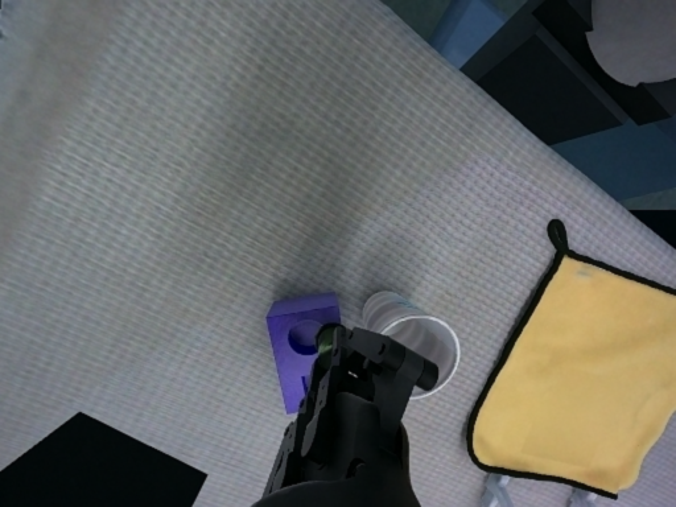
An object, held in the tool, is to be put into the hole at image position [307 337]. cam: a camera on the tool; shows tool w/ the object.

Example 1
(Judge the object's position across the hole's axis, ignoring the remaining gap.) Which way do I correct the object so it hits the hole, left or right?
left
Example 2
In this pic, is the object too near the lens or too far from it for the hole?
Too near
